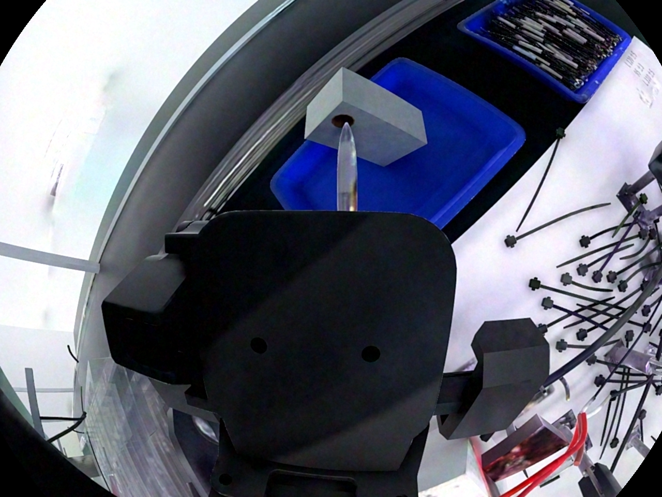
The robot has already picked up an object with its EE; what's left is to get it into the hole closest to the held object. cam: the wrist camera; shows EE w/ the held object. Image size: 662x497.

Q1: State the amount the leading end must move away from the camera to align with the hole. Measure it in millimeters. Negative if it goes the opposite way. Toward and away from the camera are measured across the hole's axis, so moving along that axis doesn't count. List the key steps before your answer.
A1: Leading end at (346, 123), hole at (343, 121)
Gap along the axis ≈ 3.3 mm
Pushed straight in, it lands at (346, 119)
Its miss has a component of 1.4 px closer to the camera
Scale that way ≈ 0.77 px/mm
Offset = 1.4 / 0.77 = 1.8 mm
Final answer: 1.8
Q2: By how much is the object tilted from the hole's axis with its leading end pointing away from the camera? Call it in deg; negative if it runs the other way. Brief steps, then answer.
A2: If it were straight, the object would be seen about 52° from end-on
It's seen about 55° from end-on
Its rear end leans 55 - 52 = 3° farther from the camera, so its leading end points closer to the camera
Final answer: -3
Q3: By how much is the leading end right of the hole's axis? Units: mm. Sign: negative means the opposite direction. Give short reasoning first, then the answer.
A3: Leading end at (346, 123), hole at (343, 121)
Gap along the axis ≈ 3.3 mm
Pushed straight in, it lands at (346, 119)
Its miss has a component of 3.5 px right
Scale that way ≈ 1.28 px/mm
Offset = 3.5 / 1.28 = 2.7 mm
Final answer: 2.7
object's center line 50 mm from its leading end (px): (347, 181)
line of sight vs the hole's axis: 52°
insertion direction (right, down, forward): [0.02, -0.98, 0.18]
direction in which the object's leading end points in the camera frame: [0.01, -0.99, 0.12]
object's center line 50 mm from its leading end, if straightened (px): (346, 179)
